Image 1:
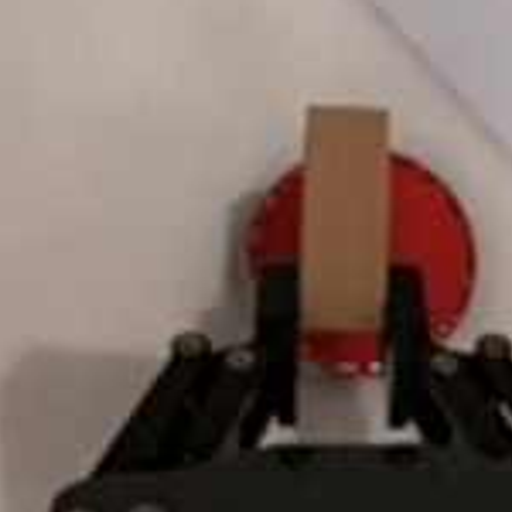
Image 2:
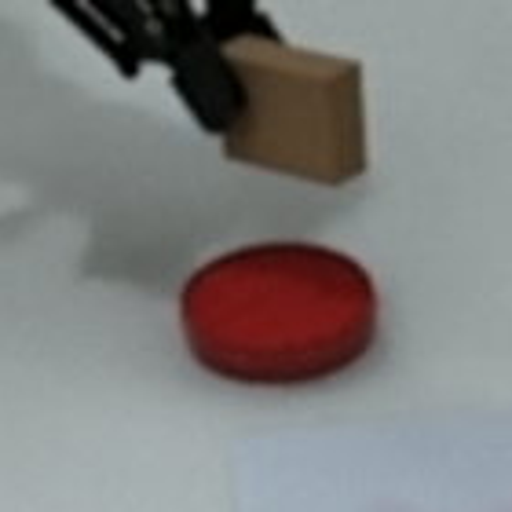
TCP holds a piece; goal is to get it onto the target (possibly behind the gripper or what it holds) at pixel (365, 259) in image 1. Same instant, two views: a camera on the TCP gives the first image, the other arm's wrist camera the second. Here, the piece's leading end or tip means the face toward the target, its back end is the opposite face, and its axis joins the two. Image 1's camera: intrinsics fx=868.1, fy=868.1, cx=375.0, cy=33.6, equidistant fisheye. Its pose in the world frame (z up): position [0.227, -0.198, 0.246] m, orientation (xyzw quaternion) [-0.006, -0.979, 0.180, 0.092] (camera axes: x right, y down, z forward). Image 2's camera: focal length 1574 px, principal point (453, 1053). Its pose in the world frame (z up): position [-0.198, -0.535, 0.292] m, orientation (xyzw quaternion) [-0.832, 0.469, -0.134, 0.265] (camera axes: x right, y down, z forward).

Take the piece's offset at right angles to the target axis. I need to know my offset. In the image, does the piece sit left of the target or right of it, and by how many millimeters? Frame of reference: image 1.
Left of it, 12.4 mm
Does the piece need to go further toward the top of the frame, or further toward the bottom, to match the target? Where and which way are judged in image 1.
Further toward the bottom
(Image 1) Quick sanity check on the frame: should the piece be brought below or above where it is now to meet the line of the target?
Below
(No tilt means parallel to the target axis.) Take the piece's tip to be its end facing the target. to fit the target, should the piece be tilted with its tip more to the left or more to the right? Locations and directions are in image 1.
left
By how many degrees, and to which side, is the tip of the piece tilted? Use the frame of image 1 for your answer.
5° to the right
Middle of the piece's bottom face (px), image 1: (338, 229)
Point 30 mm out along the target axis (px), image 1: (386, 246)
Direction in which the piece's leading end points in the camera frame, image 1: [-0.09, 0.30, 0.95]
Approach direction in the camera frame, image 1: [-0.18, 0.35, 0.92]
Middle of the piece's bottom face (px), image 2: (295, 164)
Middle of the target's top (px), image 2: (277, 294)
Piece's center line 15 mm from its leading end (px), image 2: (290, 110)
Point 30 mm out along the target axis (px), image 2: (265, 200)
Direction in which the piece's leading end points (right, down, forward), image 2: [0.02, 0.65, 0.76]
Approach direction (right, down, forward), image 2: [0.03, 0.57, 0.82]
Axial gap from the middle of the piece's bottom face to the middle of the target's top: 36.5 mm
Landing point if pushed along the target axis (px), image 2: (307, 279)
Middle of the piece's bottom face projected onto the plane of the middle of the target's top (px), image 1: (319, 247)
